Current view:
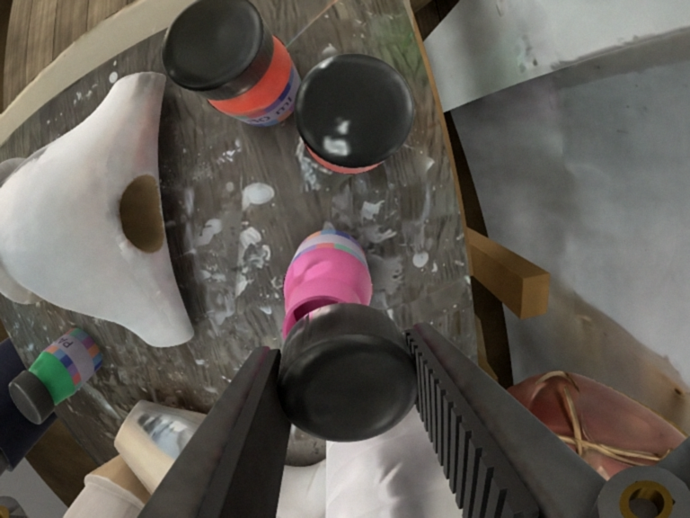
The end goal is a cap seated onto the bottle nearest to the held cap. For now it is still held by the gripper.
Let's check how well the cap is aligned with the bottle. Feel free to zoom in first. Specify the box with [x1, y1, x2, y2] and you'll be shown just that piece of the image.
[250, 210, 470, 430]
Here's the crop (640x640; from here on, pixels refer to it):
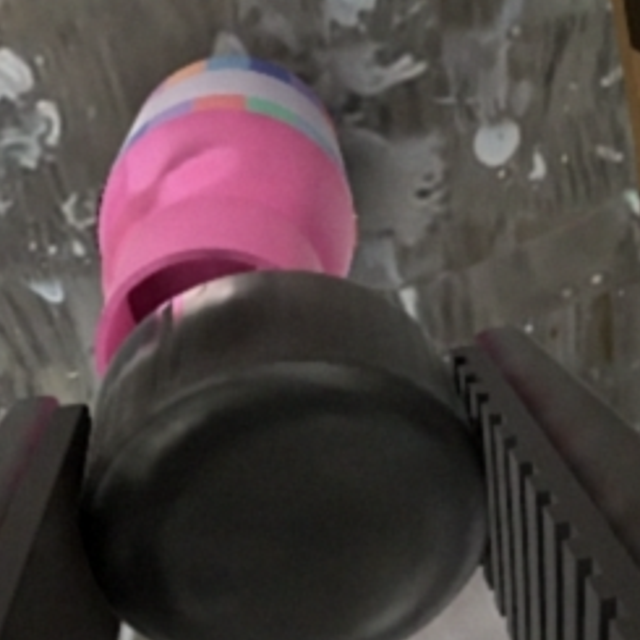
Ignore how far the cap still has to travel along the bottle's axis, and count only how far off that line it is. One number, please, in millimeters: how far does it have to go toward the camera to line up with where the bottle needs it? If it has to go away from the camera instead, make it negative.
-2.5 mm
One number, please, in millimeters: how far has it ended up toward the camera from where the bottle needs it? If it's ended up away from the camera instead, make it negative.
+2.5 mm
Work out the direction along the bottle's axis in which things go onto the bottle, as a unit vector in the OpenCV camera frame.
[-0.01, -0.28, 0.96]
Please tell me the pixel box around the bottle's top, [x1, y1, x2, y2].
[96, 248, 333, 455]
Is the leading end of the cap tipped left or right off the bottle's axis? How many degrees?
left, 3°
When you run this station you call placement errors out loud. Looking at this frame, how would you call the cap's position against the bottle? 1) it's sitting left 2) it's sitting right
2
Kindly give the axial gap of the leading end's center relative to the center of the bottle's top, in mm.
18.5 mm
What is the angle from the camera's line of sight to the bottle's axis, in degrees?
30°
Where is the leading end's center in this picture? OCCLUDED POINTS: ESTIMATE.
(276, 432)
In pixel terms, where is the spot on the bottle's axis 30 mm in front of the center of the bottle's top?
(198, 522)
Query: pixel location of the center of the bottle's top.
(213, 358)
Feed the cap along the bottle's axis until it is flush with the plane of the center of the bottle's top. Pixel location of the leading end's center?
(274, 342)
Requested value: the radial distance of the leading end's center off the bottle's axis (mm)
7.3 mm
